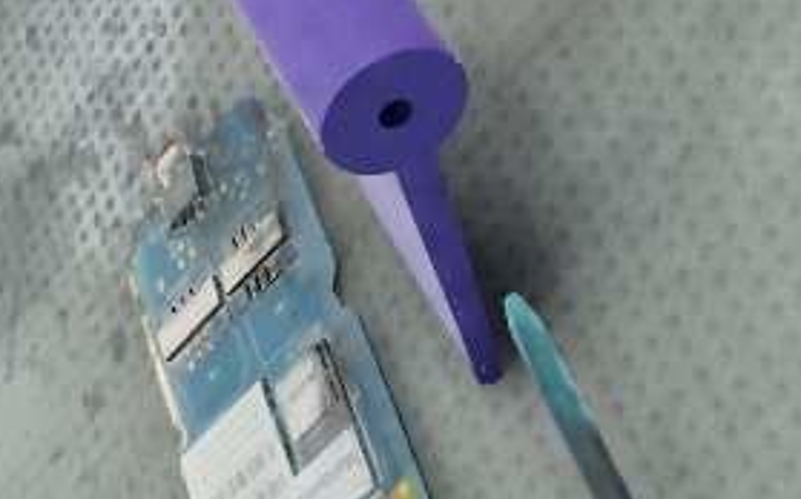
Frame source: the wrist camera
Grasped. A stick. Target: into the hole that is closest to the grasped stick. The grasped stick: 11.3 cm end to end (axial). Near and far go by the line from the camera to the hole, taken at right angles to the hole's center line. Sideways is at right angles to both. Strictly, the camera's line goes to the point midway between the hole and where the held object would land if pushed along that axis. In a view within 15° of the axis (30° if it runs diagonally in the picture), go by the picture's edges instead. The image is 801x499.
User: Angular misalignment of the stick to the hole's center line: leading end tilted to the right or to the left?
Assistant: right
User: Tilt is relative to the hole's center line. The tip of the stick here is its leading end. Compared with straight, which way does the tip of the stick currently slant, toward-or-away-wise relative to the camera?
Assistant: Away from the camera
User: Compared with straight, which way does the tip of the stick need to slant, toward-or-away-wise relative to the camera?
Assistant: Toward the camera
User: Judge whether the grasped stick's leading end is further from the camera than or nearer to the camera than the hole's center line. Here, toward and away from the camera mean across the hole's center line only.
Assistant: further
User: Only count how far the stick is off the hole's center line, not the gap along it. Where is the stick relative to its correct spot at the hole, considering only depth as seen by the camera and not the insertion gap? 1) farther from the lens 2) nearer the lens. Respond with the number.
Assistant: 1
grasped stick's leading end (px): (511,299)
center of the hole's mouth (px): (395,114)
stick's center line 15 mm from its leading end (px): (559,394)
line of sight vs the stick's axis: 50.8°
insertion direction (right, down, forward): [-0.43, -0.71, 0.55]
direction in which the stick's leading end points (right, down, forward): [-0.34, -0.72, 0.61]
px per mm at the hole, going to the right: 8.4
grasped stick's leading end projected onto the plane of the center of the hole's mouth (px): (414,148)
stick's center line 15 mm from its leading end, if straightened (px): (572,393)
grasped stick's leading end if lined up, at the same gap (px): (494,267)
